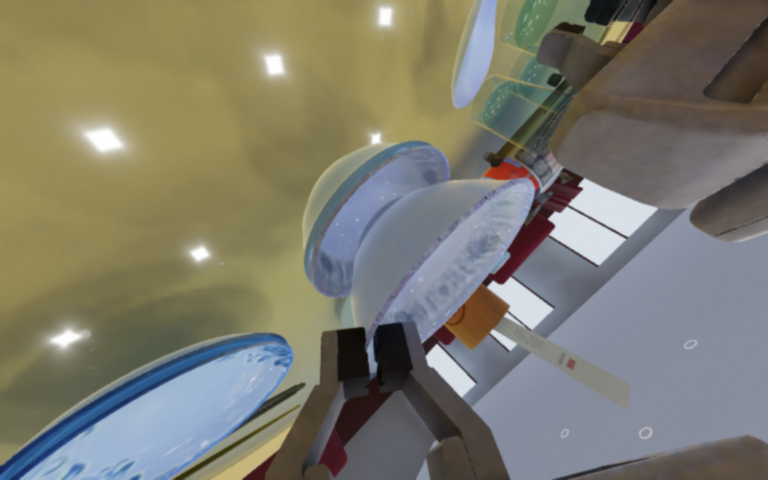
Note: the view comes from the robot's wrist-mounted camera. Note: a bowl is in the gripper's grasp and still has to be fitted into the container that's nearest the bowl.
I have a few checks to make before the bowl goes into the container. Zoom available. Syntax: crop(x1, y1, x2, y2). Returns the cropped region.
crop(170, 0, 530, 360)
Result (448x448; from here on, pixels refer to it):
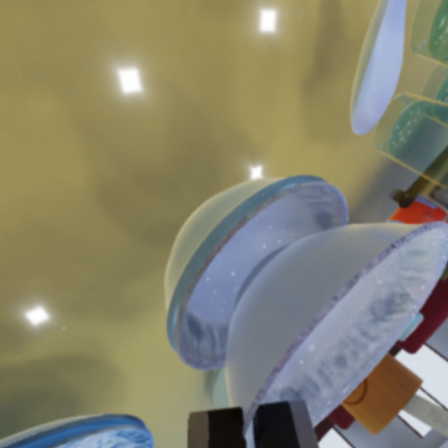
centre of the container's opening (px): (274, 289)
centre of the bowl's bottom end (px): (276, 289)
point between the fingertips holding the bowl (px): (246, 411)
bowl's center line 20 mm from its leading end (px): (305, 315)
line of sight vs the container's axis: 65°
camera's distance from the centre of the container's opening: 15.4 cm
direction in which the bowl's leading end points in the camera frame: [-0.63, -0.58, 0.51]
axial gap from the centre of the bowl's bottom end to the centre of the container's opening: 0.0059 m
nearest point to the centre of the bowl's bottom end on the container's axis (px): (282, 295)
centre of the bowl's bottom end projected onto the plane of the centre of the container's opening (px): (267, 282)
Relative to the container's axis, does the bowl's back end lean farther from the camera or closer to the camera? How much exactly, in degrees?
6° closer
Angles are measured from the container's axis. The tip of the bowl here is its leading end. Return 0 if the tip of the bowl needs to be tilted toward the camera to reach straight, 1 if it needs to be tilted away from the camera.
0
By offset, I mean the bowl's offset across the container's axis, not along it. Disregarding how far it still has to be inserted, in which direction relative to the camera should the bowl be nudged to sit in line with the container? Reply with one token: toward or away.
away
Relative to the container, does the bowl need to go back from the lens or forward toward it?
Back from the lens, 11.2 mm.
